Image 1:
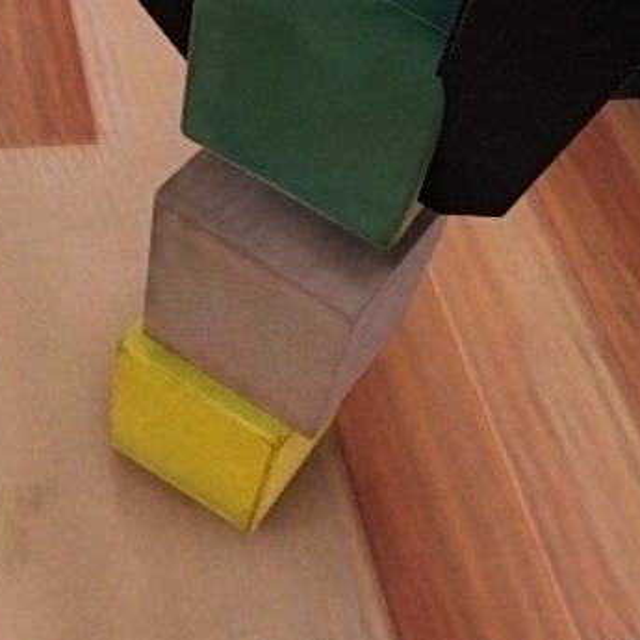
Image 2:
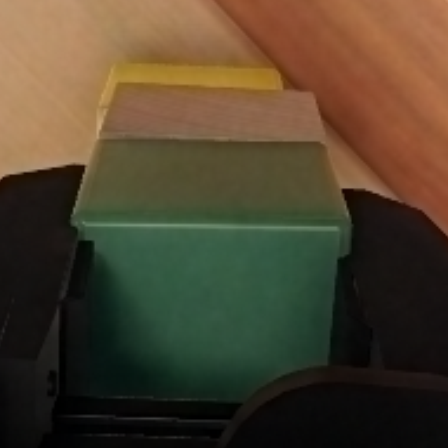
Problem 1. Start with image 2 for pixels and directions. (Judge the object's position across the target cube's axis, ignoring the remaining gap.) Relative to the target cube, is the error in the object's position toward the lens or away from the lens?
Toward the lens
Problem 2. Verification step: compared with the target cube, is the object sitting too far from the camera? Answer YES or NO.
NO
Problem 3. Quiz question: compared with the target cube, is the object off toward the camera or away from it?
Toward it
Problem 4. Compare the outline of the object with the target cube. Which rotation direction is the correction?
Clockwise
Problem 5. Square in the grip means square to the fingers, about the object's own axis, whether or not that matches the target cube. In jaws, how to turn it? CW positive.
+2°
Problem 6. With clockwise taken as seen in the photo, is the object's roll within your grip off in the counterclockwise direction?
Yes
